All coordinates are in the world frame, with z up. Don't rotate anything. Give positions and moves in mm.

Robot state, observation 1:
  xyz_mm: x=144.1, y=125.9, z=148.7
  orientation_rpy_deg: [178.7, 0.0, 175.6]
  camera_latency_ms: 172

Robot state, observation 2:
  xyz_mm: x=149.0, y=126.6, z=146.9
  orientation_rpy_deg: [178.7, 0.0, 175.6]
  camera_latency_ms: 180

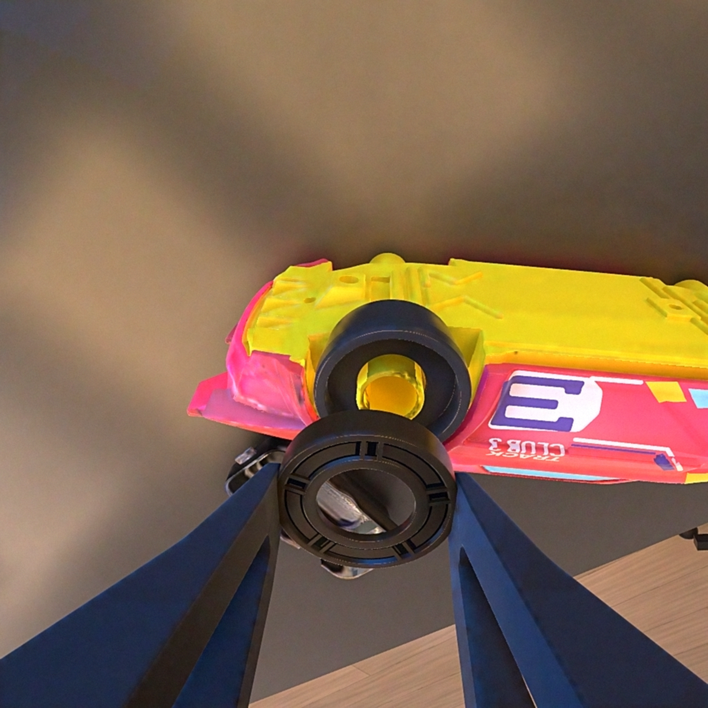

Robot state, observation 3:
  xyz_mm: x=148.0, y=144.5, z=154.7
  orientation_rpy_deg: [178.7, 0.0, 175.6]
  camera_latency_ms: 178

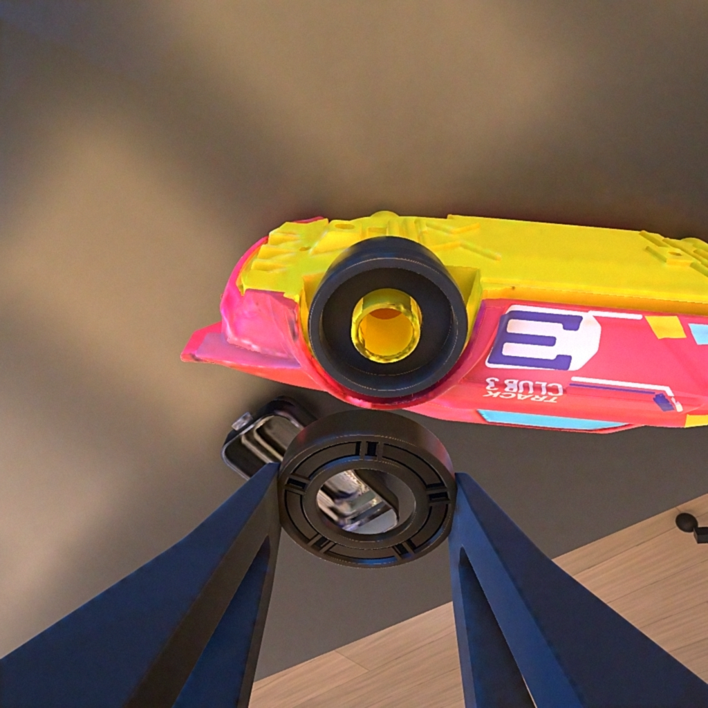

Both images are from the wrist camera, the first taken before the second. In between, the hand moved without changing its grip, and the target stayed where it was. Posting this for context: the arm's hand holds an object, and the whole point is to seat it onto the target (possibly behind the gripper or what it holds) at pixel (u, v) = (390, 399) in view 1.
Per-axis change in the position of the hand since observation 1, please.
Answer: x=3.9, y=18.6, z=6.0
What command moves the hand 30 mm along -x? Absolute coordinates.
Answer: x=118.0, y=144.5, z=154.7
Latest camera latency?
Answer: 178 ms
